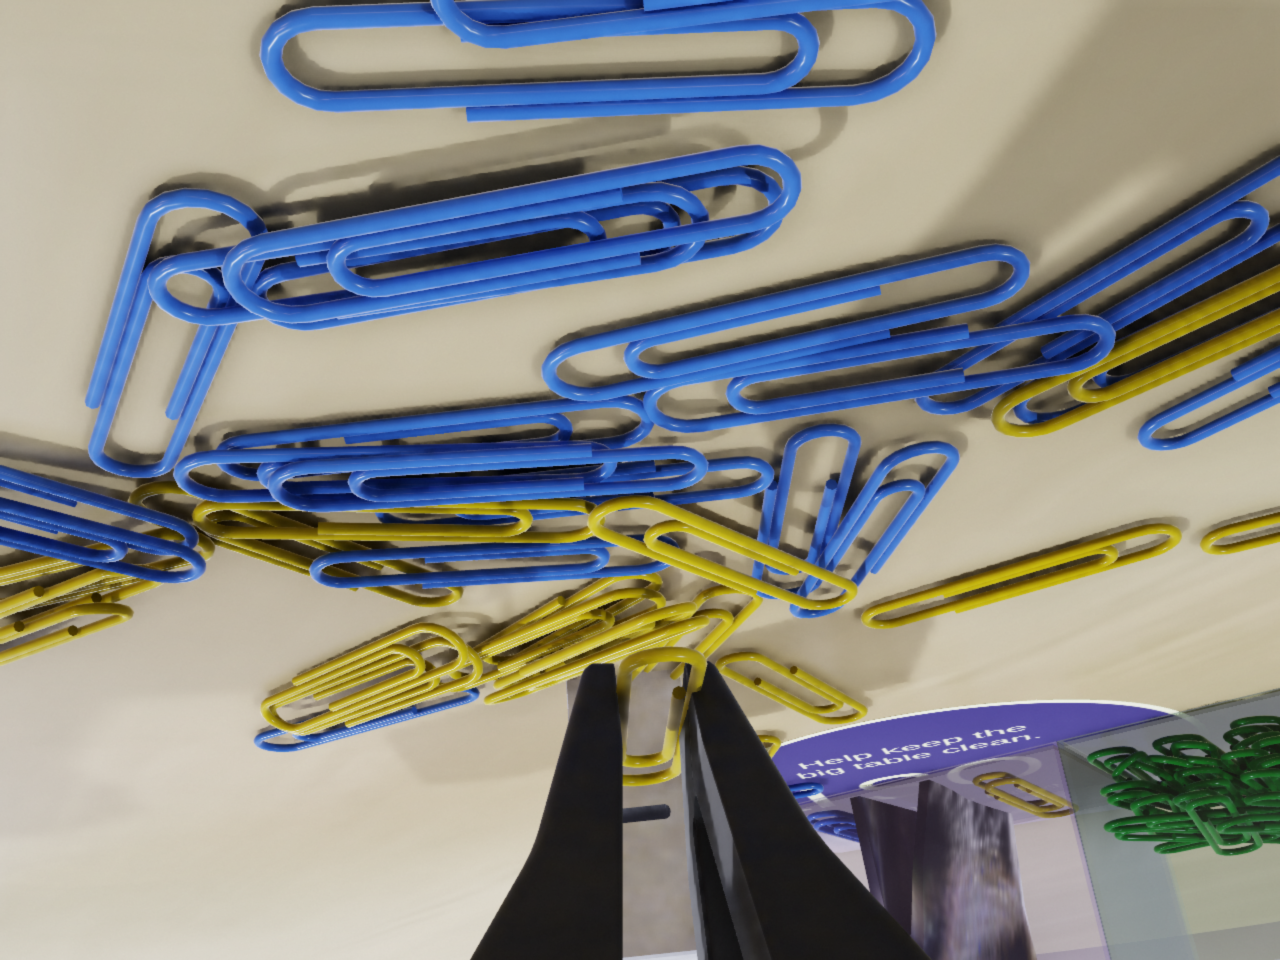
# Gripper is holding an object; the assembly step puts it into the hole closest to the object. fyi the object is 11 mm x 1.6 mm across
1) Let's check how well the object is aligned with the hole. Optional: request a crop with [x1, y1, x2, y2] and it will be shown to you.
[510, 660, 810, 960]
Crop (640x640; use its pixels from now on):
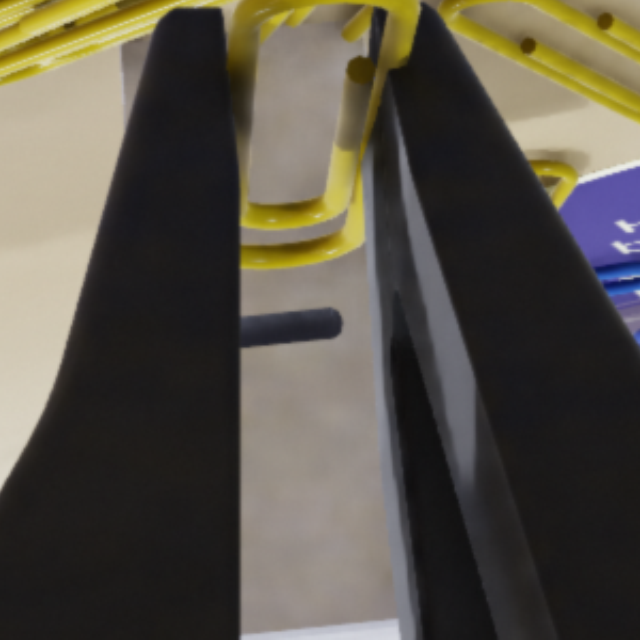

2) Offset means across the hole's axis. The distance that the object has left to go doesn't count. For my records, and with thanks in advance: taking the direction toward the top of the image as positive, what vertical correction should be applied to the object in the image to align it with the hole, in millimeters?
+4.7 mm

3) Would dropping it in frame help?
No

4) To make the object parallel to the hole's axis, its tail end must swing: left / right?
left

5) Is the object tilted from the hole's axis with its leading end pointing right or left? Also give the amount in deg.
left, 4.8°

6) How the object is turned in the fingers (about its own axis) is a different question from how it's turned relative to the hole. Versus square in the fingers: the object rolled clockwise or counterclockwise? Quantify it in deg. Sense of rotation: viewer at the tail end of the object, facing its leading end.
counterclockwise, 2.4°
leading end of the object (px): (279, 258)
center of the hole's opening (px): (268, 329)
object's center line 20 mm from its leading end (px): (289, 169)
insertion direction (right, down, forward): [0.05, 0.48, 0.88]
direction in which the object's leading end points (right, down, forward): [-0.03, 0.48, 0.88]

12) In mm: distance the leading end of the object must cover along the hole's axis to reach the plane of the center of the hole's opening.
Unclear from nearly end-on: probably 32 to 53 mm. A side view would settle it.
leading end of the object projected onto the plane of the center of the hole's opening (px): (305, 389)
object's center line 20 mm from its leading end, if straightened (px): (261, 170)
